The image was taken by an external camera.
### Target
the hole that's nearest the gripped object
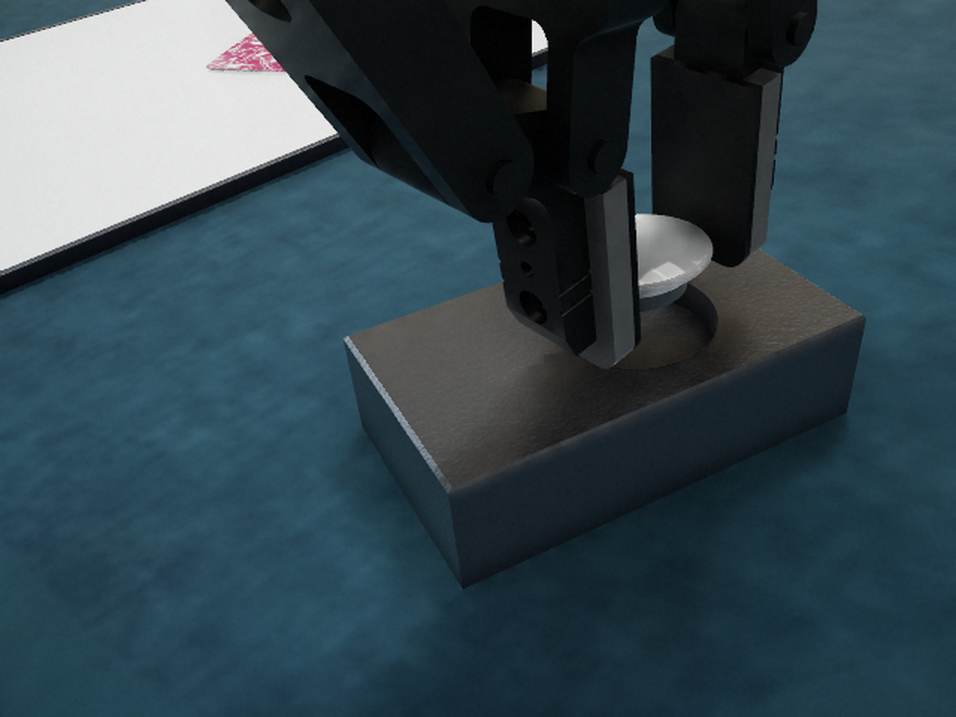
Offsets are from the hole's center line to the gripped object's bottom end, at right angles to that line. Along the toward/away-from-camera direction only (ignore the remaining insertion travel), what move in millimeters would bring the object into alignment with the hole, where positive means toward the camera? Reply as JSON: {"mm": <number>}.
{"mm": -2.6}
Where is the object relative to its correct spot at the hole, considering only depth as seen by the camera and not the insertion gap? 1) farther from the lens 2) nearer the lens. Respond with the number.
2
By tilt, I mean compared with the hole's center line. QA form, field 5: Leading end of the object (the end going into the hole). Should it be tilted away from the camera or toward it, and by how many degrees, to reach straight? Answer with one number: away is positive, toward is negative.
3°
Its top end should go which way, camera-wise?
Toward the camera.
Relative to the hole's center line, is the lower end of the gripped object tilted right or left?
Right
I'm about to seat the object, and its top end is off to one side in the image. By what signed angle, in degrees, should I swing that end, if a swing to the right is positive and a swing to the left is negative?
4°
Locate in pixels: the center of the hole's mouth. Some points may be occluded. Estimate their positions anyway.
(632, 316)
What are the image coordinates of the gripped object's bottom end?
(635, 285)
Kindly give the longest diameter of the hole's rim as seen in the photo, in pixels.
169 px
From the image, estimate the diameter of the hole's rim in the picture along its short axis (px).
97 px
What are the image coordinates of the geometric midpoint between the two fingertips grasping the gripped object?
(646, 261)
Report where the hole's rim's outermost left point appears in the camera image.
(549, 315)
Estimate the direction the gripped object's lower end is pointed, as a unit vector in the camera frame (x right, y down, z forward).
[0.15, 0.82, 0.56]
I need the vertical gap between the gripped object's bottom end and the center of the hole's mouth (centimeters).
0.91 cm
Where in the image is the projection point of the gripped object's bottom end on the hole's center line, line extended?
(633, 278)
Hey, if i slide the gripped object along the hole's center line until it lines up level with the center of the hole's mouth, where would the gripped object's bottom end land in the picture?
(634, 324)
